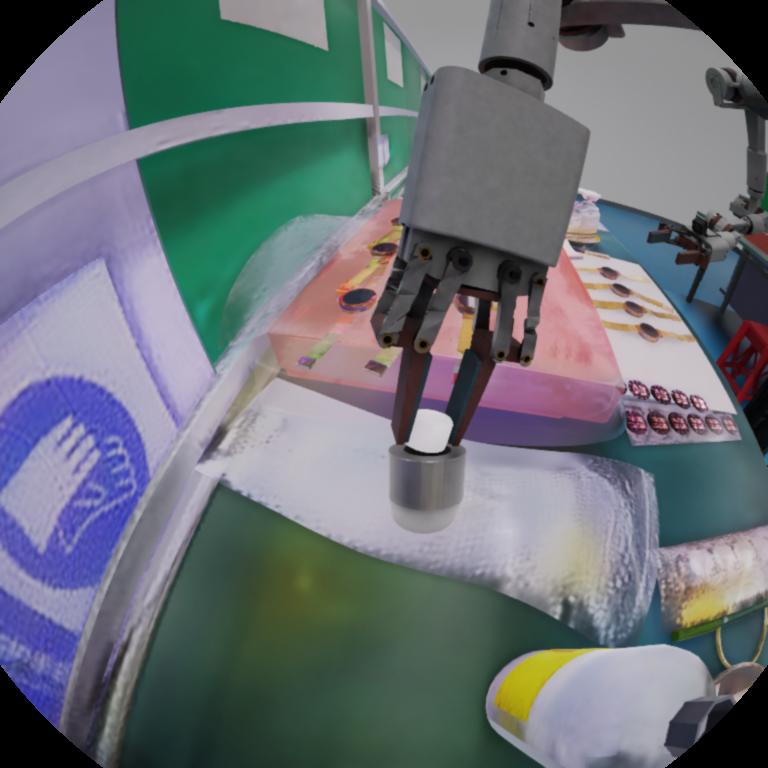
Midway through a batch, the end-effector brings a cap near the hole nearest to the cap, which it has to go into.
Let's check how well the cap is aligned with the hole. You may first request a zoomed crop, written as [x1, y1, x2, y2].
[380, 390, 480, 490]
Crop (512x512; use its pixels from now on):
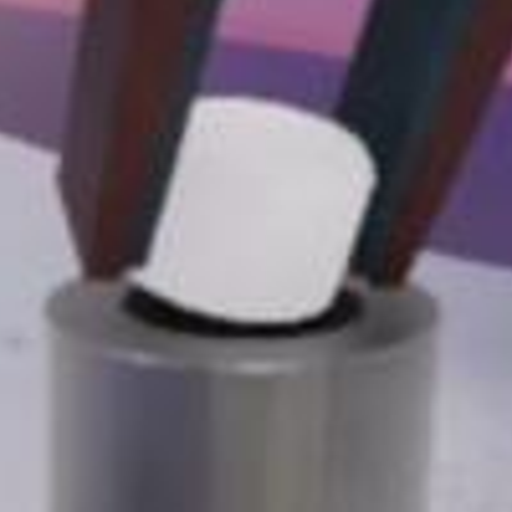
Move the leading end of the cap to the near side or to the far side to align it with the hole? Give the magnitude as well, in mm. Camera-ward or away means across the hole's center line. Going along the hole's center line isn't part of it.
Can't tell exactly from this view: probably between 4 mm to the near side and 6 mm to the far side. A closer look or another angle would help.
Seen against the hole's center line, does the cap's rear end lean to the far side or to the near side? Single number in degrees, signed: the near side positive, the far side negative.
9.8
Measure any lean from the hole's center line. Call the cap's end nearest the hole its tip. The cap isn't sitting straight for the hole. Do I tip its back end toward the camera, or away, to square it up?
Away
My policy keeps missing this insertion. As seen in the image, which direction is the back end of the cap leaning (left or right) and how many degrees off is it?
Right, 11.0 degrees
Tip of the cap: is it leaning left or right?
Left.
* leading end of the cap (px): (227,269)
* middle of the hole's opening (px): (243,303)
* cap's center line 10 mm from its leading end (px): (244,197)
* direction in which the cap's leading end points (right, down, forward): [-0.16, 0.95, 0.27]
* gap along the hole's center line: 4 mm
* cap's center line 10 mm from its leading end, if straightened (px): (229,192)
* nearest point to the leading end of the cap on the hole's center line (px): (243,273)
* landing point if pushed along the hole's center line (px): (227,298)
